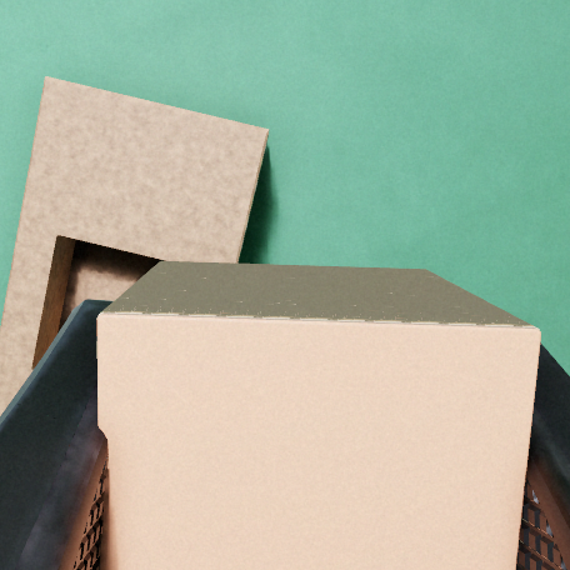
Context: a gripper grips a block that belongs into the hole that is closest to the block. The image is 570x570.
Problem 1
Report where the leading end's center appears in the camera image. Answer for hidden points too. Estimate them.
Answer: (287, 389)
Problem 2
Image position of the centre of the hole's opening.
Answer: (115, 320)
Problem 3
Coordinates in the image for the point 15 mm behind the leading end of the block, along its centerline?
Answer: (295, 440)
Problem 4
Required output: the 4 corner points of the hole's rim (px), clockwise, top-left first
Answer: (56, 234), (202, 269), (171, 404), (31, 370)
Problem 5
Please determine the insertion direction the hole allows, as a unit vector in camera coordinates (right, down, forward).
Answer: [0.04, -0.16, 0.99]
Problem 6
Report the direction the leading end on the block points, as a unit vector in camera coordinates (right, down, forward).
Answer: [0.03, -0.16, 0.99]
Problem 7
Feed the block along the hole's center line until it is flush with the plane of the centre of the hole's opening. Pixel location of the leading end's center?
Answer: (274, 285)
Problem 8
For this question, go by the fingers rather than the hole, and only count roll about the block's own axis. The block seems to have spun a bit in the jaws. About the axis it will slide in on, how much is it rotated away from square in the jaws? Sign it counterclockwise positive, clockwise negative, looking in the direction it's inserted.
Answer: 2°
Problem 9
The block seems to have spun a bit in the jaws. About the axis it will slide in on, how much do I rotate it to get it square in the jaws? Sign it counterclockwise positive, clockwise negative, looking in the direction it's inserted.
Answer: -2°
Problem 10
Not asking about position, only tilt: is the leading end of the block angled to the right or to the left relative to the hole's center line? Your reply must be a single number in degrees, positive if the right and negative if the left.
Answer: 0
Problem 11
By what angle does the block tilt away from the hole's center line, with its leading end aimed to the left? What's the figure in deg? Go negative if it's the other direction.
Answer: 0
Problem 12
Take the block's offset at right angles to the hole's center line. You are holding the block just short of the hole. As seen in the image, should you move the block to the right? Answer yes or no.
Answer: No
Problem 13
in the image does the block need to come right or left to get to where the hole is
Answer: left
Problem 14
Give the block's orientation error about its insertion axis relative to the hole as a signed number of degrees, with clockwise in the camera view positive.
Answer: -12°
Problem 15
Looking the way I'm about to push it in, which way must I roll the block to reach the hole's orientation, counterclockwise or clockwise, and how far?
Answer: Clockwise, 12°.
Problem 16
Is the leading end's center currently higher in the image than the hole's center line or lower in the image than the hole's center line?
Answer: higher
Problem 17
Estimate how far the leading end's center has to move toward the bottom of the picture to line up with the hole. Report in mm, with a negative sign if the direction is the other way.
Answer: 8.8
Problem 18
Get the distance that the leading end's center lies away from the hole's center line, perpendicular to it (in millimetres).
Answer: 38.9
